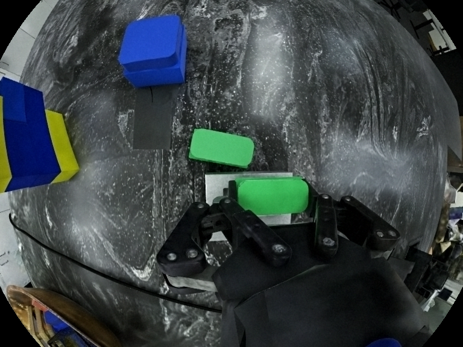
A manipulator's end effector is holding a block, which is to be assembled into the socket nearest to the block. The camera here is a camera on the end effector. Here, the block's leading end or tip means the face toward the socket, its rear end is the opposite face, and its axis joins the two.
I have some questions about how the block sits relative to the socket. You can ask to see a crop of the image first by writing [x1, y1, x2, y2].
[180, 120, 340, 280]
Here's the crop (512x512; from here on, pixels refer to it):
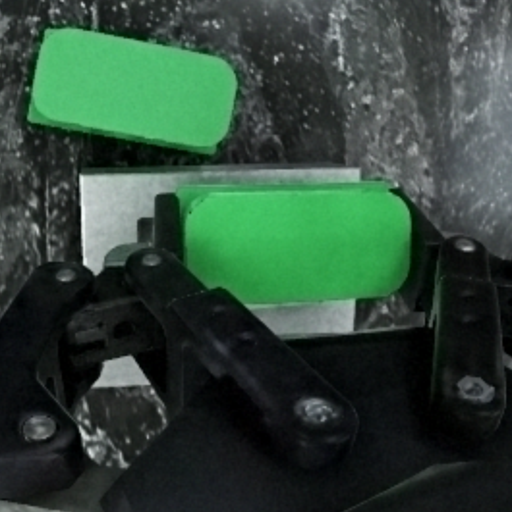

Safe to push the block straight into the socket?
Not yet. Tilt the block's rear end 8° to the right and 5° toward the bottom of the picture, pivoting on its leading end. Move the block 10.7 mm to the left and 11.2 mm toward the bottom of the picture. Then slide it straight in.

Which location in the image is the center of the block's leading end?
(275, 232)

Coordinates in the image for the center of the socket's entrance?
(236, 263)

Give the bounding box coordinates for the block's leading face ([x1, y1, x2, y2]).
[175, 181, 369, 284]

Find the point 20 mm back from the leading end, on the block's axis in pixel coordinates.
(288, 240)

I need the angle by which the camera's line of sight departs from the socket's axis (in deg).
20°

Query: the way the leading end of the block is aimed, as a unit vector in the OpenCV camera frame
[0.02, 0.00, 1.00]

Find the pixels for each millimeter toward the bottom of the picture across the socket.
2.9

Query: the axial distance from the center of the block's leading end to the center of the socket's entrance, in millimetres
7.3 mm

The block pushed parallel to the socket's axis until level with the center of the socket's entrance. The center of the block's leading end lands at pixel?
(268, 228)

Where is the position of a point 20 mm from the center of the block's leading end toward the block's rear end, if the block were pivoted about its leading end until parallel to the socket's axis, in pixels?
(298, 245)
